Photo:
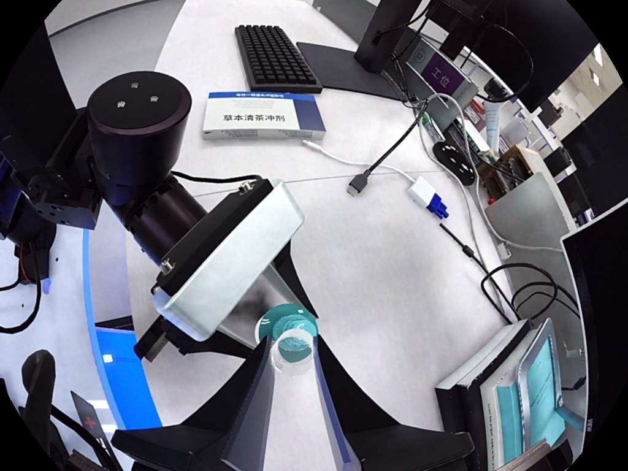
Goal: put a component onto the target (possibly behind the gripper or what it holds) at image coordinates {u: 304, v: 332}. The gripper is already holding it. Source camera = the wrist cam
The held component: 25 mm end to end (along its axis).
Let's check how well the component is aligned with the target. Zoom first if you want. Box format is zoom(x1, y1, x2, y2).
zoom(250, 300, 350, 400)
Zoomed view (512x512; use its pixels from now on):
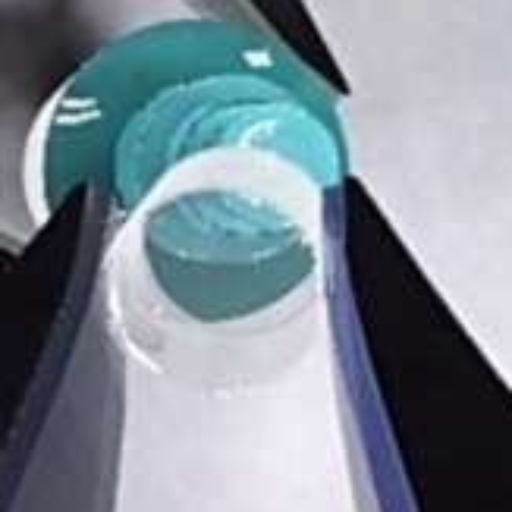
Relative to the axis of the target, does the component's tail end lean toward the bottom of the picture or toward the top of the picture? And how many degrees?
down, 7.8°
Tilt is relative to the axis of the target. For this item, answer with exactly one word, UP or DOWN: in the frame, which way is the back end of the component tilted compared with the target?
DOWN
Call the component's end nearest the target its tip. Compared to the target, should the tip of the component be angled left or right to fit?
Left.
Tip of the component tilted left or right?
Right
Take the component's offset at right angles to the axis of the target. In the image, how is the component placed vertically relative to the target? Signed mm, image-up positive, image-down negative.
-8.1 mm
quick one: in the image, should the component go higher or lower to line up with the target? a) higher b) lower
a
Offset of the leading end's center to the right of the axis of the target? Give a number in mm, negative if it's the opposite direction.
-6.0
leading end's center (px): (237, 242)
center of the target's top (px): (277, 167)
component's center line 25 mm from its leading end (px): (213, 295)
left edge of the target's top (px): (211, 165)
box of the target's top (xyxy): [213, 103, 340, 231]
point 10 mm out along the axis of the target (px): (299, 166)
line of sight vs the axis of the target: 13.4°
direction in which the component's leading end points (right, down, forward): [0.01, 0.28, 0.96]
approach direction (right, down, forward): [-0.27, 0.39, 0.88]
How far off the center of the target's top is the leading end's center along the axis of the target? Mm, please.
Hard to tell when looking along the axis: probably 3 to 18 mm. A look from the side would help.
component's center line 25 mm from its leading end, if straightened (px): (297, 257)
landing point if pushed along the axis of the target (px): (223, 238)
